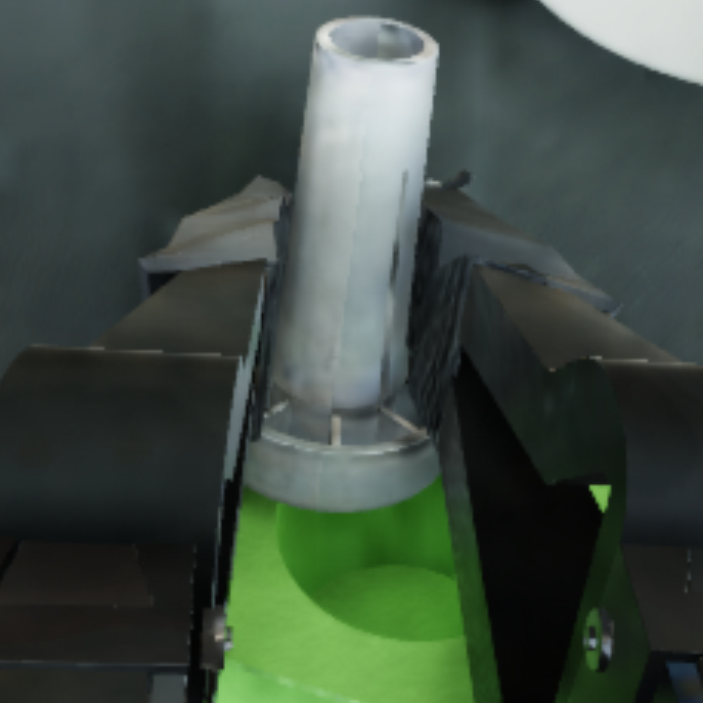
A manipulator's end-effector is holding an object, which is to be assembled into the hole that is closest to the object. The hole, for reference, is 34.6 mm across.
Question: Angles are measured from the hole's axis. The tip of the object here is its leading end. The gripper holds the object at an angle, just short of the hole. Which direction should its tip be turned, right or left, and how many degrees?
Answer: Right, 3 degrees
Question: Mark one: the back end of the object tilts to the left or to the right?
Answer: right
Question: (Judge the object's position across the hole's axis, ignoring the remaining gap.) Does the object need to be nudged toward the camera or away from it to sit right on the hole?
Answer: Toward it
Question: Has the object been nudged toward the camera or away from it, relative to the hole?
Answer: Away from it
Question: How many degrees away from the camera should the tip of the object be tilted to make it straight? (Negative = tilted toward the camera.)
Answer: 12°
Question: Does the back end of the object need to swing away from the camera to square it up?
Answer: No
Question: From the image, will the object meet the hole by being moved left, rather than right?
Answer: No
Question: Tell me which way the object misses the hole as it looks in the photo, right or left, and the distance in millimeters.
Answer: Left, 11.5 millimeters
